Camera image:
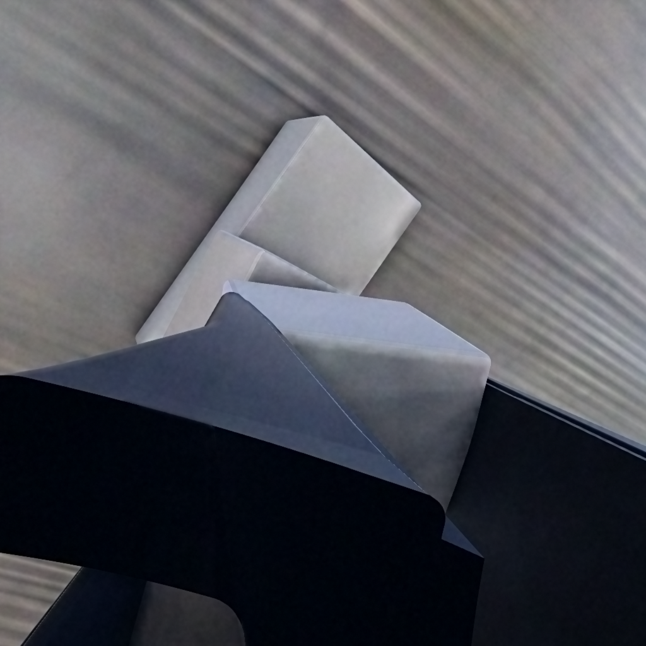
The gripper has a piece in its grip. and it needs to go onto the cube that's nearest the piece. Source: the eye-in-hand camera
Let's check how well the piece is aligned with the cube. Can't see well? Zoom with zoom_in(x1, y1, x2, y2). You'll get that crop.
zoom_in(70, 180, 450, 560)
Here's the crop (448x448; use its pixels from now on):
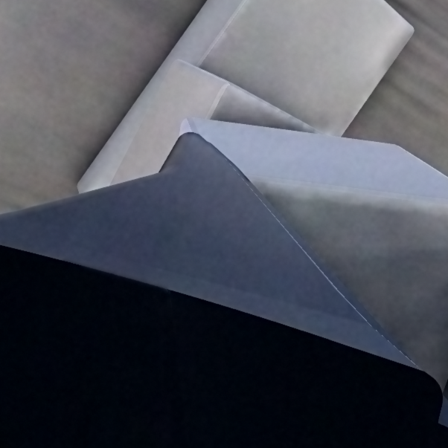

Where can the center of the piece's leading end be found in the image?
(276, 238)

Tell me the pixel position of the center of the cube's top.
(268, 226)

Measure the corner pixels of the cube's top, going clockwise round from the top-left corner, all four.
(228, 81), (400, 173), (303, 351), (120, 284)

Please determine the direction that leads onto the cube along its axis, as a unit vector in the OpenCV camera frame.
[-0.38, -0.25, 0.89]

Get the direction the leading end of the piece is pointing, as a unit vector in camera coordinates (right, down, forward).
[-0.21, -0.24, 0.95]

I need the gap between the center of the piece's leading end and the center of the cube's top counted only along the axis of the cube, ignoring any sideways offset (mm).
4 mm

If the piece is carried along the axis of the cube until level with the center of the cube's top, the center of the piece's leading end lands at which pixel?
(266, 229)

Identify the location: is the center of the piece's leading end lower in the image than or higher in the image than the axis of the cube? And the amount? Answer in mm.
0 mm

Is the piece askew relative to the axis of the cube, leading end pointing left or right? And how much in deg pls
Right, 10°

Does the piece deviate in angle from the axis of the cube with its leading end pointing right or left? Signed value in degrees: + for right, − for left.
+10

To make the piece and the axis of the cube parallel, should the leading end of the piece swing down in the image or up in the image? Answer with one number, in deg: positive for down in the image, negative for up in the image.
-2

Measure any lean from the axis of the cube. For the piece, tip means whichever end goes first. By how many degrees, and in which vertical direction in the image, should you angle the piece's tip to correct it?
2° up

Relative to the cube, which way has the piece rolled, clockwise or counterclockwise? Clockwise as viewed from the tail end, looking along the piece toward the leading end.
Counterclockwise

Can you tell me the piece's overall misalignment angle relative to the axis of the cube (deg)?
10°
